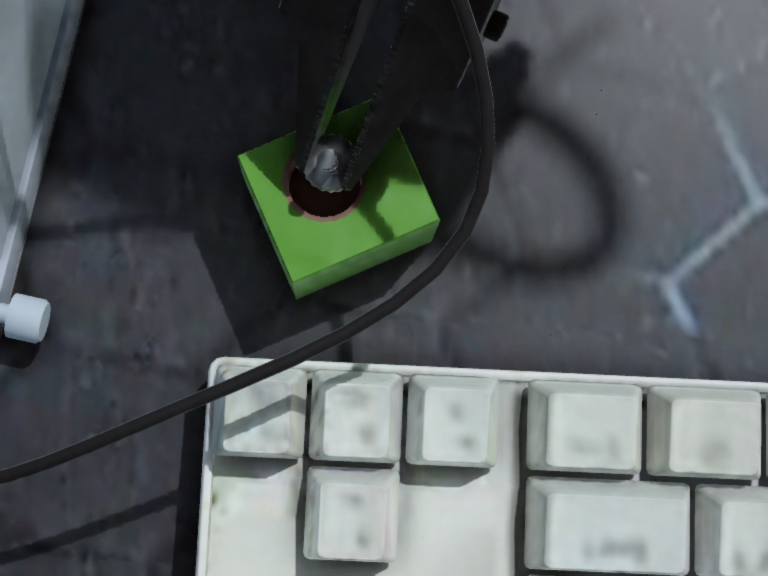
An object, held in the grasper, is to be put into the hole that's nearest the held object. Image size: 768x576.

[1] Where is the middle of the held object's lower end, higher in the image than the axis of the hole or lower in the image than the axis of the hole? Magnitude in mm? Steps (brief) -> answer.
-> Leading end at (332, 164), hole at (324, 180)
Gap along the axis ≈ 3.2 mm
Pushed straight in, it lands at (332, 167)
Its miss has a component of 12.8 px toward the top of the picture
Scale that way ≈ 5.05 px/mm
Offset = 12.8 / 5.05 = 2.5 mm
Answer: 2.5 mm higher
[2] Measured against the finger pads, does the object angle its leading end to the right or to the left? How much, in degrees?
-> 1 degree right
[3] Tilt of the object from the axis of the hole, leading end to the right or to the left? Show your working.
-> Leading end at (332, 164)
10 mm back along its center line: (327, 160)
If it were straight, that would be at (332, 154)
The difference has a component of 5.0 px to the left
At about 5.36 px/mm, that's 5.0 / 5.36 = 0.9 mm
Its rear end leans asin(0.9 / 10) = 5° that way, so its leading end points to the right
Answer: right
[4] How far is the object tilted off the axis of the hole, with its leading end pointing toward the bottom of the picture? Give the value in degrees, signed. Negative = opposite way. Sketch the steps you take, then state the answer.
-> Leading end at (332, 164)
10 mm back along its center line: (327, 160)
If it were straight, that would be at (332, 154)
The difference has a component of 6.7 px toward the bottom of the picture
At about 5.27 px/mm, that's 6.7 / 5.27 = 1.3 mm
Its rear end leans asin(1.3 / 10) = 7° that way, so its leading end points toward the top of the picture
Answer: -7
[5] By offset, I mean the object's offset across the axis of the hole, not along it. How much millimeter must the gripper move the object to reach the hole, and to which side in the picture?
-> 1.6 mm to the left
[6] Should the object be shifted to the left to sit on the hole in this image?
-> Yes
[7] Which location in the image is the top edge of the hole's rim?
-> (324, 143)
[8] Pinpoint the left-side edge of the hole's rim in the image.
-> (287, 180)
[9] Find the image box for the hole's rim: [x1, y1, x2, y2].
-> [287, 144, 361, 216]
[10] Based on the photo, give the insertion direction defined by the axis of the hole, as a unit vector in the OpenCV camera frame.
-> [-0.03, 0.11, 0.99]
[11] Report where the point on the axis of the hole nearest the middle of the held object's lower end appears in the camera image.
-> (324, 177)
